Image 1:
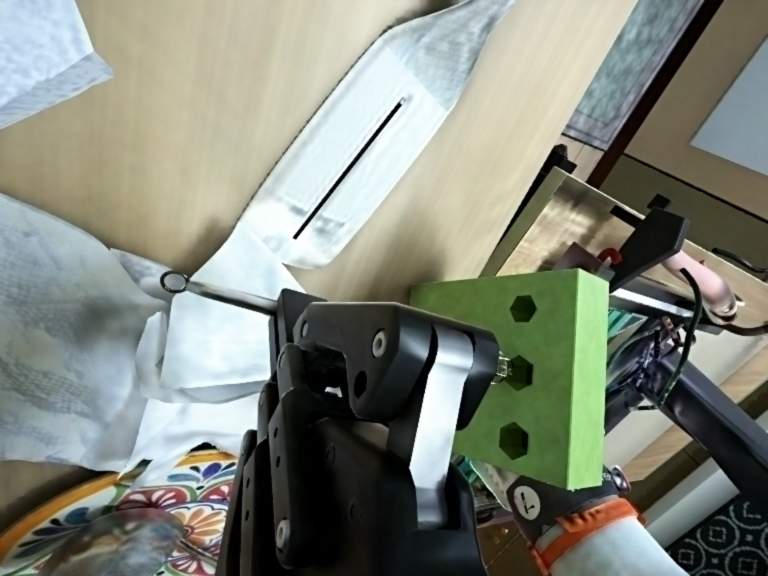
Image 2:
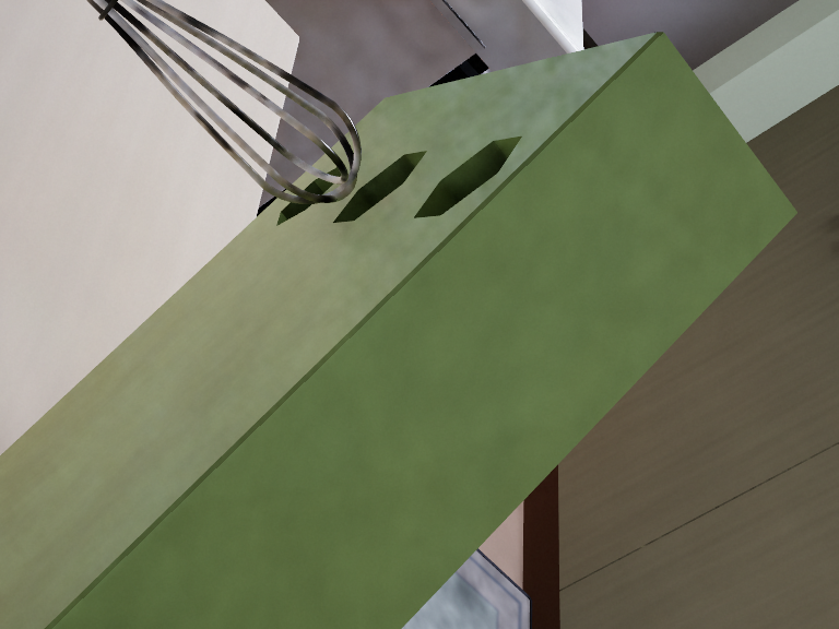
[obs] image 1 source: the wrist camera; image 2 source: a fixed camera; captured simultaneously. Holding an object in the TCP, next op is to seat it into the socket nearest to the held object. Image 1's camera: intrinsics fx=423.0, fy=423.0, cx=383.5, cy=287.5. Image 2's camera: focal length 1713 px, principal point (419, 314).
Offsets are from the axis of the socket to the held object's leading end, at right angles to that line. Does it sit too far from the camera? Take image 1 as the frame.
Yes.

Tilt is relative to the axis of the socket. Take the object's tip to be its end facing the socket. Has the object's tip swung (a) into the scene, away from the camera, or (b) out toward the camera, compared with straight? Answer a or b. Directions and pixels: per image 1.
b

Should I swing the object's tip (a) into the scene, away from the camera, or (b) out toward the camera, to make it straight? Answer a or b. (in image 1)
a

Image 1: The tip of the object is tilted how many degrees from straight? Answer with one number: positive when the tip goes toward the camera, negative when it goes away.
+10°

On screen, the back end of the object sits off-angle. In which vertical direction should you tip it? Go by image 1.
Down

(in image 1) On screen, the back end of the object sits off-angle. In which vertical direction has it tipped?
Up
